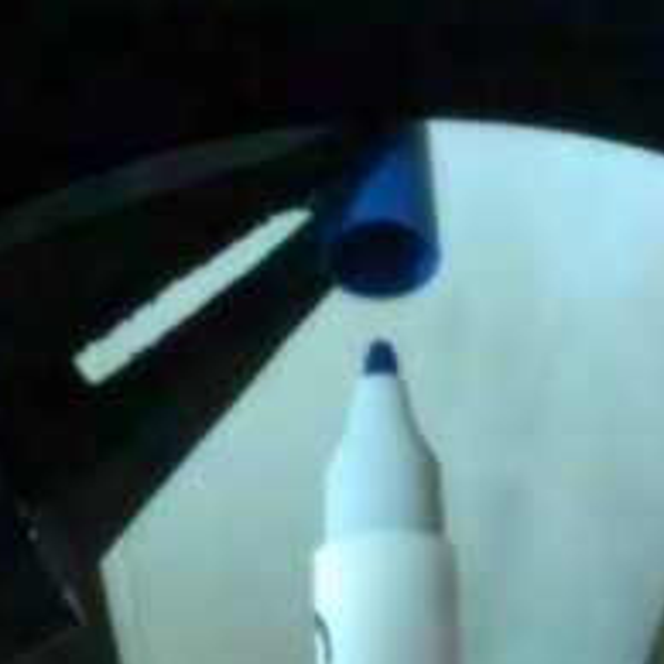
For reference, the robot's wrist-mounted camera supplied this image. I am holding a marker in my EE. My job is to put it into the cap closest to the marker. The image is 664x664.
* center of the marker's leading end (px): [380, 341]
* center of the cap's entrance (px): [379, 259]
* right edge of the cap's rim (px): [433, 259]
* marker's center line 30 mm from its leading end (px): [386, 576]
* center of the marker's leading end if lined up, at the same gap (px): [379, 338]
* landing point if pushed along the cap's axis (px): [380, 262]

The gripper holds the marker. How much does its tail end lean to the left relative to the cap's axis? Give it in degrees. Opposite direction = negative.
-1

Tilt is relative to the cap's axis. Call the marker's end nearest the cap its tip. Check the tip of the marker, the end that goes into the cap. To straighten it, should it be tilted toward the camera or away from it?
Away from it

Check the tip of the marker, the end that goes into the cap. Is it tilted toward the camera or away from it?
Toward the camera
